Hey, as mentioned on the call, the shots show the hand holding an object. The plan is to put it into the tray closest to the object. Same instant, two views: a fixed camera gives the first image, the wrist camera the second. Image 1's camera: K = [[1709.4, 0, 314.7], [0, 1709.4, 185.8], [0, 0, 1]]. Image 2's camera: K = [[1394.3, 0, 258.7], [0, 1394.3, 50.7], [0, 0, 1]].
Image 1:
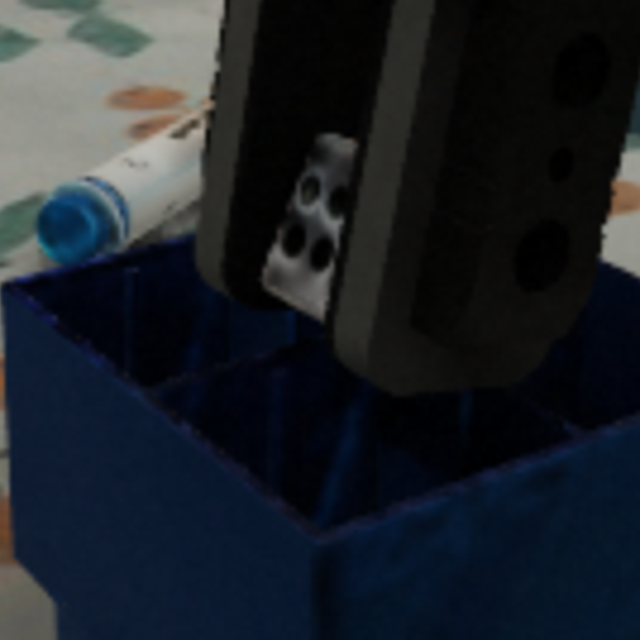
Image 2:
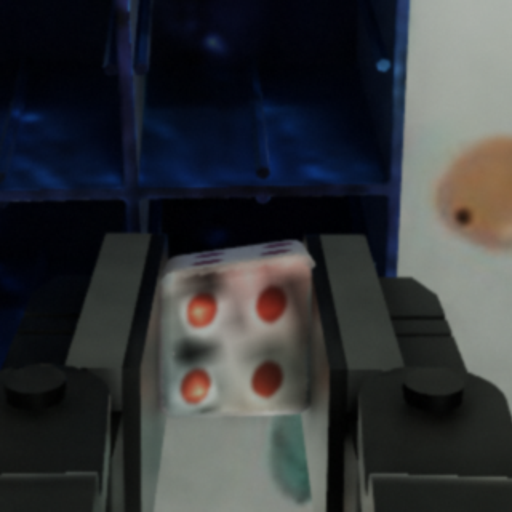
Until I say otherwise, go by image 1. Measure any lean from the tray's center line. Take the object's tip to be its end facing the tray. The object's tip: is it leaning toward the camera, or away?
toward
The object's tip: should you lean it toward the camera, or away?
away
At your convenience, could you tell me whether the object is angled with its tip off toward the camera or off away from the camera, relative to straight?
Toward
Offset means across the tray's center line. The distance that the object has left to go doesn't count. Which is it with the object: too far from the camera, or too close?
Too far from the camera, 4.6 mm.
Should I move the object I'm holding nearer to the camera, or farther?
I should move it nearer.
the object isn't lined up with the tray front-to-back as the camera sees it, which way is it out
back, away from the camera
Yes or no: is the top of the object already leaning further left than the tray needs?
no
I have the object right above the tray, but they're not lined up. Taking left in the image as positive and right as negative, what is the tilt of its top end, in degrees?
-20°
